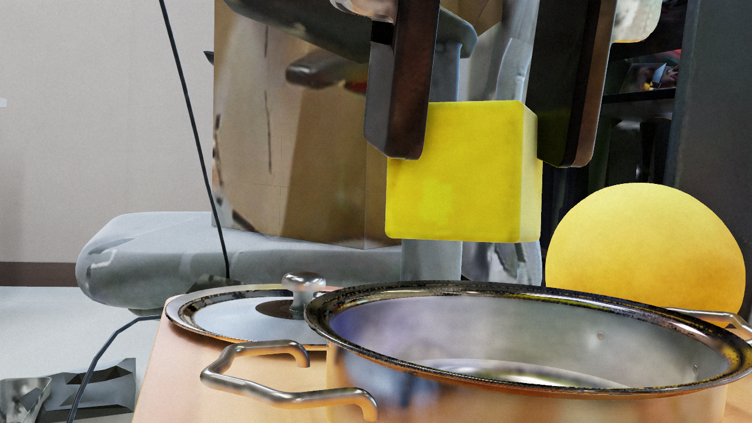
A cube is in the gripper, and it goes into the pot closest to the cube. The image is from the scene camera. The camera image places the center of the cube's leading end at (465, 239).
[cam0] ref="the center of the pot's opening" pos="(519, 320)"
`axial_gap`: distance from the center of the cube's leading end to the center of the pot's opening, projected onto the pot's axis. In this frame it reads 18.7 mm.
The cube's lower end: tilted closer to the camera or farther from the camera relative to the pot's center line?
Closer
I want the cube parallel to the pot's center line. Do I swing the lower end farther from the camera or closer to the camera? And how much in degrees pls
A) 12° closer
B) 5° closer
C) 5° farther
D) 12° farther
C
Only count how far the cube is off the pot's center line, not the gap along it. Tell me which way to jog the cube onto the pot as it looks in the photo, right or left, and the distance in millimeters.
Right, 13.5 millimeters
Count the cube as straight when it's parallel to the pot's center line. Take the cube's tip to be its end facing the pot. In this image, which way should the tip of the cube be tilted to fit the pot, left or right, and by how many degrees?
Left, 2 degrees
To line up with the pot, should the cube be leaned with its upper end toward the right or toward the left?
Its upper end should be leaned toward the right.
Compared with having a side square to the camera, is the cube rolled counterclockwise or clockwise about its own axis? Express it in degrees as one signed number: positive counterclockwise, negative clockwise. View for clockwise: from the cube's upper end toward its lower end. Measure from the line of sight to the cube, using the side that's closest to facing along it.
-14
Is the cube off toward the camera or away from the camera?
toward the camera
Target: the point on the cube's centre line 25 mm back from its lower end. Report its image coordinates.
(469, 129)
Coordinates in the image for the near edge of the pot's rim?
(525, 381)
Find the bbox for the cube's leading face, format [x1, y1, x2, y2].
[382, 237, 541, 243]
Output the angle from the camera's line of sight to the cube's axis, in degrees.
89°
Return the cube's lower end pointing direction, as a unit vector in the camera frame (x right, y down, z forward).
[-0.03, 1.00, -0.01]
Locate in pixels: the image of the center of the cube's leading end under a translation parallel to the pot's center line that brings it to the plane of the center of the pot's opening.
(460, 321)
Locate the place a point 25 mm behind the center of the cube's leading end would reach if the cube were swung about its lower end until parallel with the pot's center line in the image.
(473, 128)
